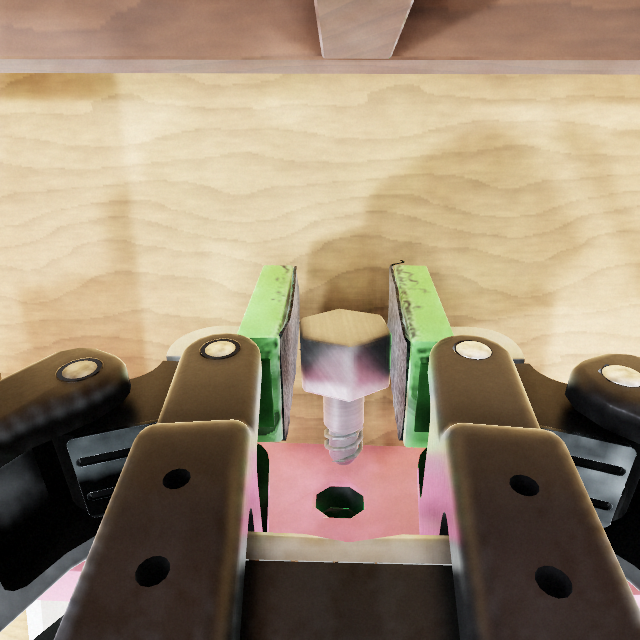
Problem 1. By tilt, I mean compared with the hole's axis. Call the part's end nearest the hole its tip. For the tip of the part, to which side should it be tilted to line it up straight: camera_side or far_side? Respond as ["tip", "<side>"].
["tip", "camera_side"]
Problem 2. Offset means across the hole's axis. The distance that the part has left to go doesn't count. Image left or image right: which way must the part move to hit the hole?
Image left
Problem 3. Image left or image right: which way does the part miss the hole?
Image right
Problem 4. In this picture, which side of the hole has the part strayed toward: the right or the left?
It has strayed toward the right.
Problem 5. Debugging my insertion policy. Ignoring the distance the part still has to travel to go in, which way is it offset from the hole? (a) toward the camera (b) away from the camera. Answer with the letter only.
b
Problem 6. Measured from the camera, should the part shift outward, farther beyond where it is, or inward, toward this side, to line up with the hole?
Inward
